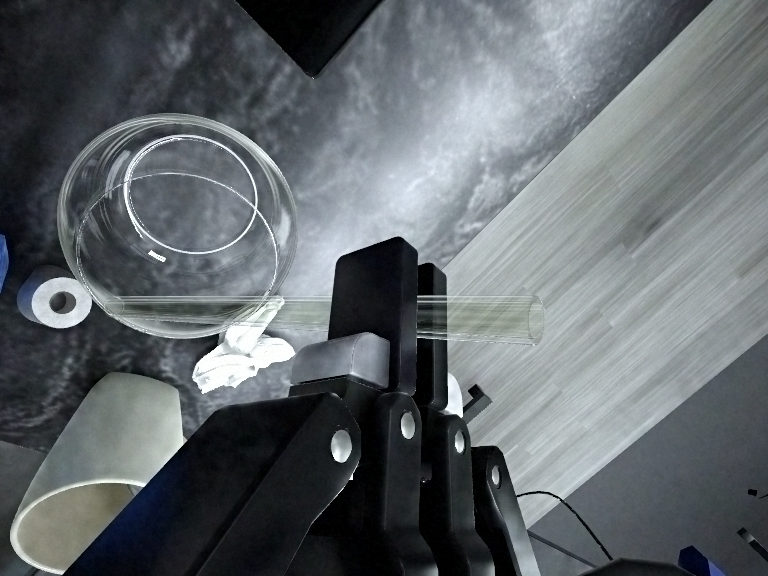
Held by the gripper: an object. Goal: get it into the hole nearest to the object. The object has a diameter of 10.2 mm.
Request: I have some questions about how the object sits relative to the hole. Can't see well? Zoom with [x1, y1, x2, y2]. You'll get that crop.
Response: [10, 230, 170, 390]
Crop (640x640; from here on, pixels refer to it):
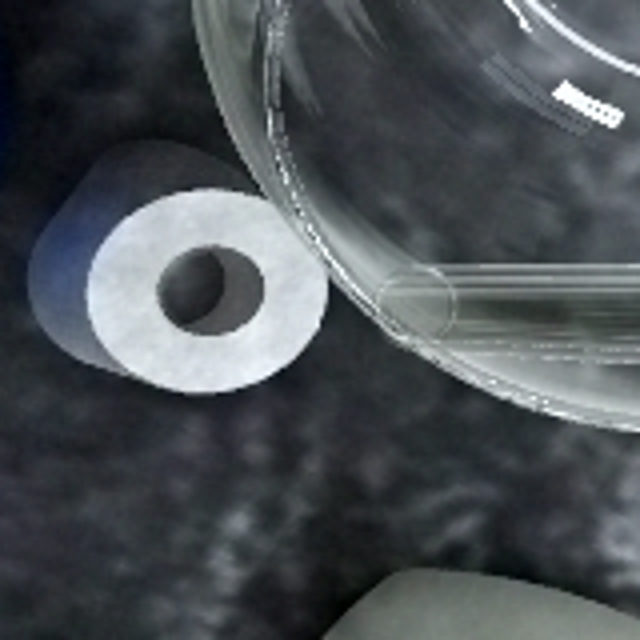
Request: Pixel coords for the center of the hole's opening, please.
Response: (212, 290)
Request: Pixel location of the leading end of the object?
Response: (415, 307)
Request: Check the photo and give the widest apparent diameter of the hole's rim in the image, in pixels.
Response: 108 px
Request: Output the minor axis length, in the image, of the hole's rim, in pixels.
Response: 90 px
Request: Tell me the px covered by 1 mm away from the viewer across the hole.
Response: 7.8
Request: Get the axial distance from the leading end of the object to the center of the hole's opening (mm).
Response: 74.4 mm
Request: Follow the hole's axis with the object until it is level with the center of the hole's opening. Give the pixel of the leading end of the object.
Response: (215, 270)
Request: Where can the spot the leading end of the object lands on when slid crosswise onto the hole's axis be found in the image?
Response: (411, 332)
